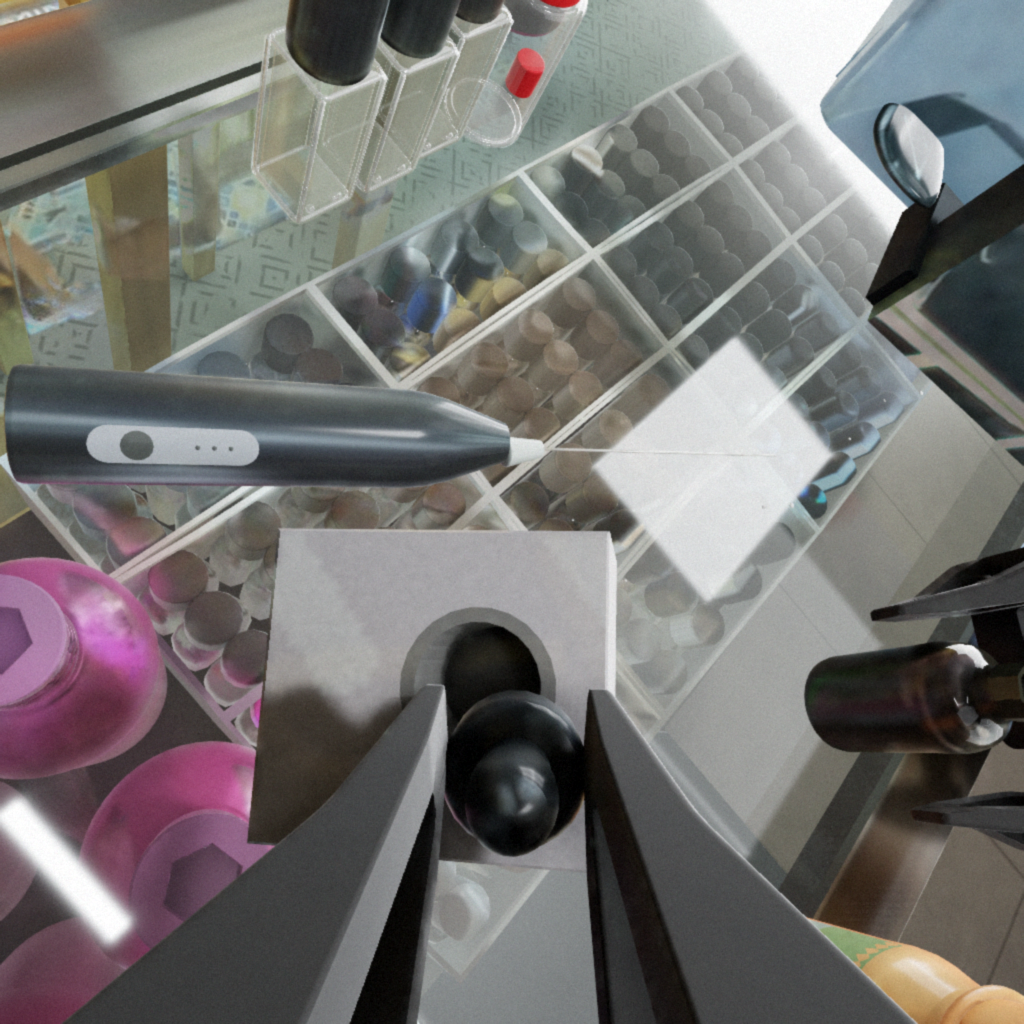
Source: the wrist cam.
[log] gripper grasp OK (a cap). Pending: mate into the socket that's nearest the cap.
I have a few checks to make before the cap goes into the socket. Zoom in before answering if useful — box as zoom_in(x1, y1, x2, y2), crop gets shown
zoom_in(360, 560, 780, 980)
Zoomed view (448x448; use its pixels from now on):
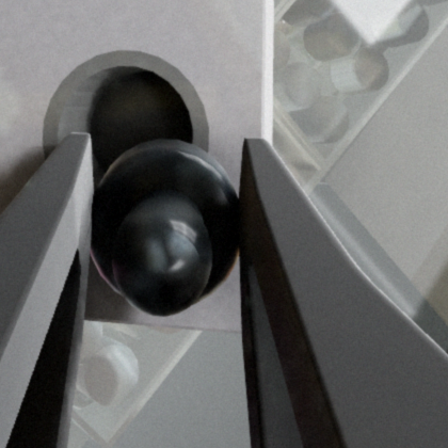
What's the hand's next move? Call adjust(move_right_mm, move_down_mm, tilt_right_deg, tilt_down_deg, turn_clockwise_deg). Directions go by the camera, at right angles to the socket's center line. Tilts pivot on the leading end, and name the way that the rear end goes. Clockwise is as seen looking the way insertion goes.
adjust(-7.7, -11.0, -8, -4, 0)
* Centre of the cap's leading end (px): (166, 211)
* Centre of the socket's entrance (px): (124, 135)
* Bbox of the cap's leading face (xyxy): [95, 138, 237, 285]
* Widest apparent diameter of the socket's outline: 143 px
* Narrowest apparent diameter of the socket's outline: 135 px
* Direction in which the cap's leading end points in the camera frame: [0.02, 0.13, 0.99]
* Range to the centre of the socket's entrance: 13.3 cm
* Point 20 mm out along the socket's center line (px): (93, 141)
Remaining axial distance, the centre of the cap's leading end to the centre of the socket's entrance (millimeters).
Unclear from nearly end-on: probably 0 to 11 mm. A look from the side would help.
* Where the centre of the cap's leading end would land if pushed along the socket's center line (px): (170, 207)
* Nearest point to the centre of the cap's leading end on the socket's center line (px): (118, 137)
